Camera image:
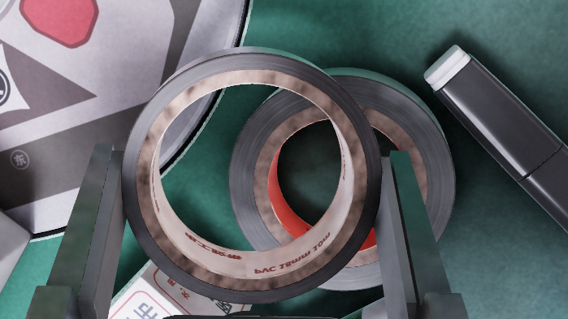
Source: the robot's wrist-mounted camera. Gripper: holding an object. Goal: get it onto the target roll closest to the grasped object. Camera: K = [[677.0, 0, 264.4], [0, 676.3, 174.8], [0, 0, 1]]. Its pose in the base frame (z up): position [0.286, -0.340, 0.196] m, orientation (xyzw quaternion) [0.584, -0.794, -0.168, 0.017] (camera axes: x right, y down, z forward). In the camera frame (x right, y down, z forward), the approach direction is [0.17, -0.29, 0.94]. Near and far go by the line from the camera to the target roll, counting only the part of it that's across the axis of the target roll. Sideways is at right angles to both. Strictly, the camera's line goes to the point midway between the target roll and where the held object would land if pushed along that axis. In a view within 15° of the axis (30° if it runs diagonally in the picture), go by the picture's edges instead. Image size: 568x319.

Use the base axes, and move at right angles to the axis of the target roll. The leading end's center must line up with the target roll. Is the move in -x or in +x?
-x
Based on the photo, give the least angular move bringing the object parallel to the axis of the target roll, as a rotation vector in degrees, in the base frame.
[-12, 2, 0]
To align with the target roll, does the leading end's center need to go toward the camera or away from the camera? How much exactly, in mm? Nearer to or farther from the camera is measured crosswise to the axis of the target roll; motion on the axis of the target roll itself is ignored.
away, 2 mm
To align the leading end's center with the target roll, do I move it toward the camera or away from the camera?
away
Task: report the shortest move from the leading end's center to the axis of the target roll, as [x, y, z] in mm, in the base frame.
[-17.2, -16.5, 0.0]
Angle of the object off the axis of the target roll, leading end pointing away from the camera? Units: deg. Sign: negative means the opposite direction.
+6
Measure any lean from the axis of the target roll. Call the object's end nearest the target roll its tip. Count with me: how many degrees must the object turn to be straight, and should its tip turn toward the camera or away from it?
6 degrees, toward the camera.
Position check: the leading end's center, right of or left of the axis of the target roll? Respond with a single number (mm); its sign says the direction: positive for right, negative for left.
-24
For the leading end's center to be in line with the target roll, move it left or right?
right
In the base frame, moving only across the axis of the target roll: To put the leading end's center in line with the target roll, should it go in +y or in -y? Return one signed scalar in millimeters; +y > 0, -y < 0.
-17
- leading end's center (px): (250, 165)
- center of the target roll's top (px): (338, 188)
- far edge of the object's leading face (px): (210, 268)
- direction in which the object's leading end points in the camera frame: [-0.04, -0.26, 0.97]
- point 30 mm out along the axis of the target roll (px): (329, 227)
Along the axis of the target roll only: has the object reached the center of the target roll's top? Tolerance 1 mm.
no
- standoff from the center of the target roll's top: 19 mm
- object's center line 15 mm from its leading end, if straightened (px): (238, 183)
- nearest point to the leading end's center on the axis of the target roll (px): (333, 211)
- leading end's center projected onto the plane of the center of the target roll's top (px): (263, 147)
